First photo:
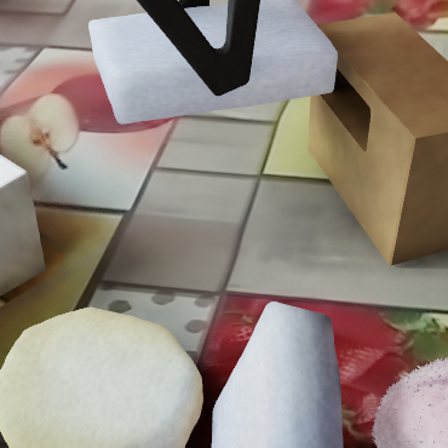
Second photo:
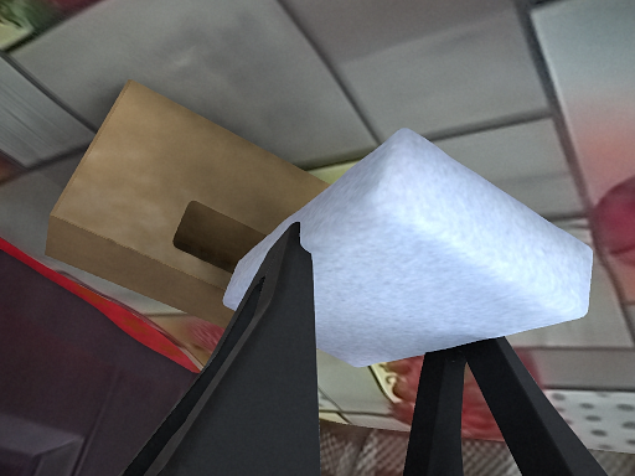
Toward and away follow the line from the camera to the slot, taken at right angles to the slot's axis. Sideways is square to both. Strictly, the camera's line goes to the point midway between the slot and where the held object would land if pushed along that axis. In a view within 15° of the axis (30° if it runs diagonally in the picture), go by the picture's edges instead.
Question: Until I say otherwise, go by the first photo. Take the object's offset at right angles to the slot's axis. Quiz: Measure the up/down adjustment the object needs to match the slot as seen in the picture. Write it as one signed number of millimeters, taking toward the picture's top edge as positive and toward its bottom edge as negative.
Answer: -22.3 mm

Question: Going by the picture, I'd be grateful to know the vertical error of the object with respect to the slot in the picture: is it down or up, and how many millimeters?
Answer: Up, 22.3 mm

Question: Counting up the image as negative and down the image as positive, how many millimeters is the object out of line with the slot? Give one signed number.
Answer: -22.3 mm

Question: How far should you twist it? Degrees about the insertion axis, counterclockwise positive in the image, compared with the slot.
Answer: +2

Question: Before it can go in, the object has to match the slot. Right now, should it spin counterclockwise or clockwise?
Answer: counterclockwise
